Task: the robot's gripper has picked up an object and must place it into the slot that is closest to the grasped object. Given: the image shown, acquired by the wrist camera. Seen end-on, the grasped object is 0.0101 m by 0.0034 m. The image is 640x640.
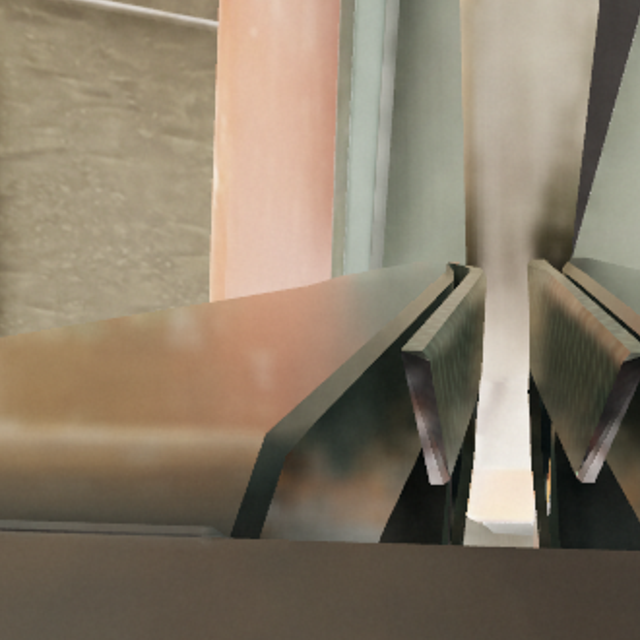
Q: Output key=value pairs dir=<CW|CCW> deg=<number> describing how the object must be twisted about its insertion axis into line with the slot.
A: dir=CW deg=4
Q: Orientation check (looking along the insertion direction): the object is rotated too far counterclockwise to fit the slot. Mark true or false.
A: True
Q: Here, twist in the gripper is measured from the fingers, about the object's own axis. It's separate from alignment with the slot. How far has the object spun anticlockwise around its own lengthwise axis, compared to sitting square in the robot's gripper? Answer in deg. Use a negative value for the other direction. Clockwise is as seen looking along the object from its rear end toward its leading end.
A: 2
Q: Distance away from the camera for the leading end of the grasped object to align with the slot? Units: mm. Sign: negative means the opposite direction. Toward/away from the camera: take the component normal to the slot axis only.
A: 0.6
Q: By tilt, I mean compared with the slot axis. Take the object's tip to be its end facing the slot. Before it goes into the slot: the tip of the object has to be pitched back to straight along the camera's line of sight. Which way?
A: Away from the lens
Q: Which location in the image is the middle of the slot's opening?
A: (528, 518)
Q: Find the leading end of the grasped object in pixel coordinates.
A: (504, 508)
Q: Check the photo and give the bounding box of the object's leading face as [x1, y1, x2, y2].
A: [461, 495, 546, 522]
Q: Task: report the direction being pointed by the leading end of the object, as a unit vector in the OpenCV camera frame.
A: [-0.04, 0.55, 0.83]
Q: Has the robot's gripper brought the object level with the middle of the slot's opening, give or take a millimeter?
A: no
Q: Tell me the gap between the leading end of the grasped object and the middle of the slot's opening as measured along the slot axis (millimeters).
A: 5.0 mm
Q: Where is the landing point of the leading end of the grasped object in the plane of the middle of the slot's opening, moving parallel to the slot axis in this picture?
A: (503, 521)
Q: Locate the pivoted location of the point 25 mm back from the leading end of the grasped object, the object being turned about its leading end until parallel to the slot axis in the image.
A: (507, 433)
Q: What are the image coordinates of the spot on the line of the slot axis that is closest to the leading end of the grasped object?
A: (529, 505)
